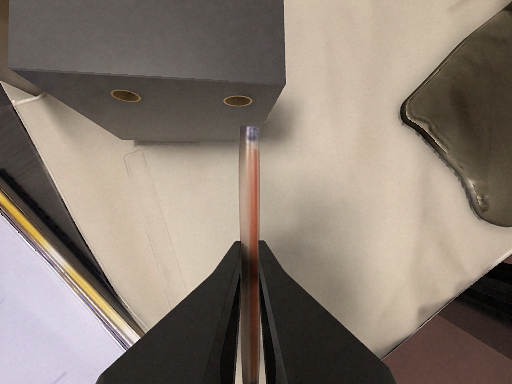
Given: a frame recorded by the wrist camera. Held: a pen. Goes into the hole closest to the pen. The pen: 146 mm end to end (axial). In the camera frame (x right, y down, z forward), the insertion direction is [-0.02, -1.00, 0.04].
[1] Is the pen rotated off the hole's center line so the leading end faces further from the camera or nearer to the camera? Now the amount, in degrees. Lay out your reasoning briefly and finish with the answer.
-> If it were straight, the pen would be seen about 72° from end-on
It's seen about 77° from end-on
Its rear end leans 77 - 72 = 5° further from the camera, so its leading end points nearer to the camera
So: 5 degrees nearer
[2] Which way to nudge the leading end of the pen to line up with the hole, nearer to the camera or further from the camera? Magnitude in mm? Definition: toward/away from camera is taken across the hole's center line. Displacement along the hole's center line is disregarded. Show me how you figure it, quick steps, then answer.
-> Leading end at (249,126), hole at (237,101)
Gap along the axis ≈ 10.5 mm
Pushed straight in, it lands at (249,105)
Its miss has a component of 4.0 px further from the camera
Scale that way ≈ 0.9 px/mm
Offset = 4.0 / 0.9 = 4.4 mm
So: 4.4 mm nearer
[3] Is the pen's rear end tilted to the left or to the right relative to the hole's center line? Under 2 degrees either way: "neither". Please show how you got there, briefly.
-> Leading end at (249,126)
50 mm back along its center line: (249,229)
If it were straight, that would be at (251,231)
The difference has a component of 1.6 px to the left
At about 2.08 px/mm, that's 1.6 / 2.08 = 0.8 mm
Its rear end leans asin(0.8 / 50) = 1° that way, so its leading end points to the right
So: neither
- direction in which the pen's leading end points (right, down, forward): [0.00, -1.00, -0.05]
